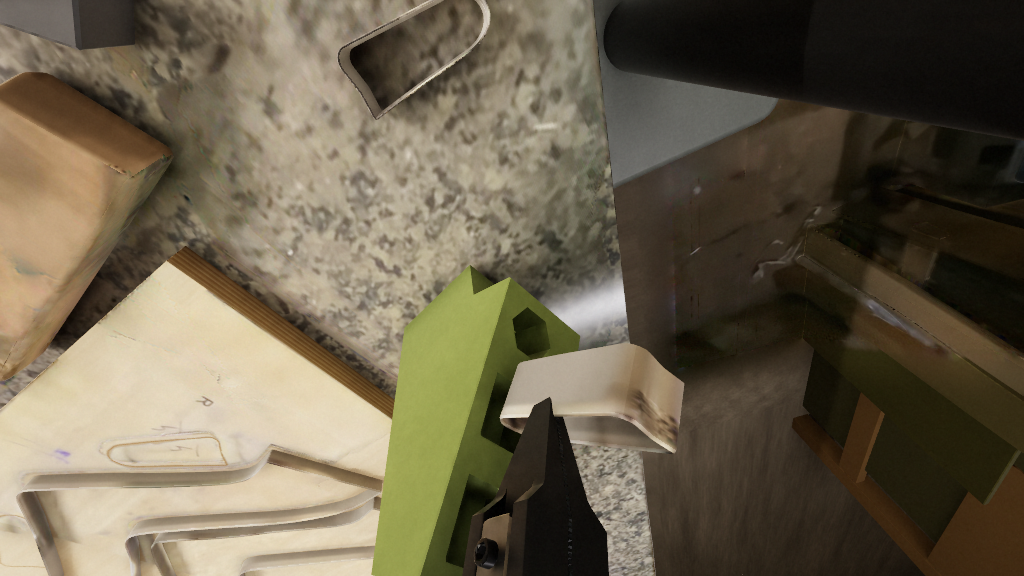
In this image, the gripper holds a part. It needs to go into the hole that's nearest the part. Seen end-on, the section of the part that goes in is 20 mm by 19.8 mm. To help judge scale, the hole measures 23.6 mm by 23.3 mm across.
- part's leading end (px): [515, 400]
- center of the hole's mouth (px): [512, 416]
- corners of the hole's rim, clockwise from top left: [497, 371], [540, 401], [528, 462], [479, 435]
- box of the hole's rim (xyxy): [479, 371, 540, 462]
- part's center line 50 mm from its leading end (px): [637, 398]
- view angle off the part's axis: 40°
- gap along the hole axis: 2.8 mm
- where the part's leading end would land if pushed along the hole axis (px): [510, 401]
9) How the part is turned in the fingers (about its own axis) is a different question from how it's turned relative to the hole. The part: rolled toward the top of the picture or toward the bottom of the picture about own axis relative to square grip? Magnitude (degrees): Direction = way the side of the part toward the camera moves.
up, 1°
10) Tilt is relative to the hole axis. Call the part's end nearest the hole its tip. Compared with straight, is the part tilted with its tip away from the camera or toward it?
It's tilted with its tip away from the camera.
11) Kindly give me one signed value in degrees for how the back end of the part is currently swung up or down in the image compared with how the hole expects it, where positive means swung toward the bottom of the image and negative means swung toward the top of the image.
+7°
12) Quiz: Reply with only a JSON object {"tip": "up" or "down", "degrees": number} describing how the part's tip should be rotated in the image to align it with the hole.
{"tip": "down", "degrees": 7}
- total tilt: 9°
